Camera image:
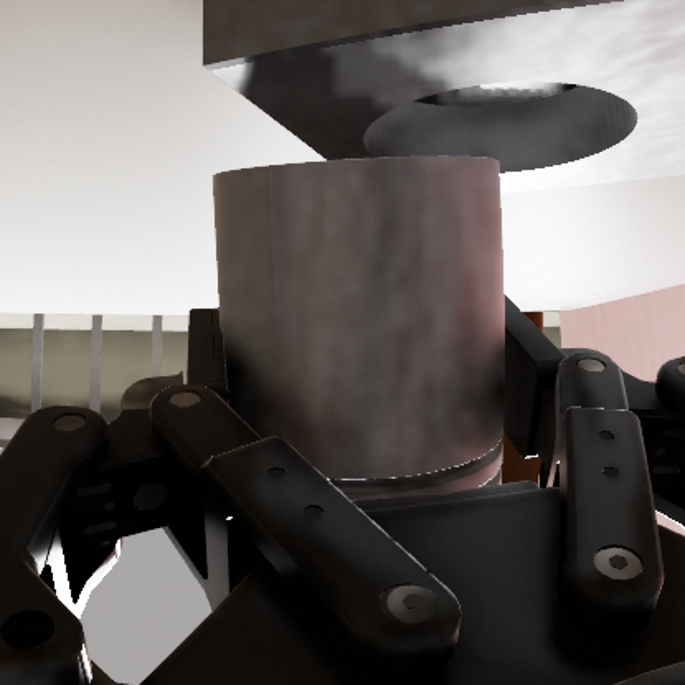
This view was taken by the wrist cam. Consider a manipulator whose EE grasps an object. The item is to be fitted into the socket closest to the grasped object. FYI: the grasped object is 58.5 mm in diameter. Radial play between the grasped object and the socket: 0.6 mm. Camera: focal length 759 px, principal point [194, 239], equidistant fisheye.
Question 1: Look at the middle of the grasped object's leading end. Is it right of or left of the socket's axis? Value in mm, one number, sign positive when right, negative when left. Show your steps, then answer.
Leading end at [355, 168], socket at [501, 135]
Gap along the axis ≈ 7.7 mm
Pushed straight in, it lands at [353, 132]
Its miss has a component of 147.2 px left
Scale that way ≈ 4.72 px/mm
Offset = 147.2 / 4.72 = 31.2 mm
Final answer: -31.2

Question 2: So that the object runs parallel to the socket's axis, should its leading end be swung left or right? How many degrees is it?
0°

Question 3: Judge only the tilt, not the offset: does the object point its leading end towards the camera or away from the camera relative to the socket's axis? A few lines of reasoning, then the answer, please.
If it were straight, the object would be seen about 74° from end-on
It's seen about 87° from end-on
Its back end leans 87 - 74 = 13° away from the camera, so its leading end points towards the camera
Final answer: Towards

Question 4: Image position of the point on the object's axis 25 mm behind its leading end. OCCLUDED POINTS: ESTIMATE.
[361, 290]

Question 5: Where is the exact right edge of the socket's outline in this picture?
[634, 129]

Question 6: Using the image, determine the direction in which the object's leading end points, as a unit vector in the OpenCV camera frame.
[-0.05, -1.00, -0.03]

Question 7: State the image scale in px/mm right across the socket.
4.6

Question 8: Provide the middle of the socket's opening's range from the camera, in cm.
16.6 cm

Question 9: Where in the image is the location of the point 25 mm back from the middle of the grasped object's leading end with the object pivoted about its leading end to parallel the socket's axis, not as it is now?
[359, 290]

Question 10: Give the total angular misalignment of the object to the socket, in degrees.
13
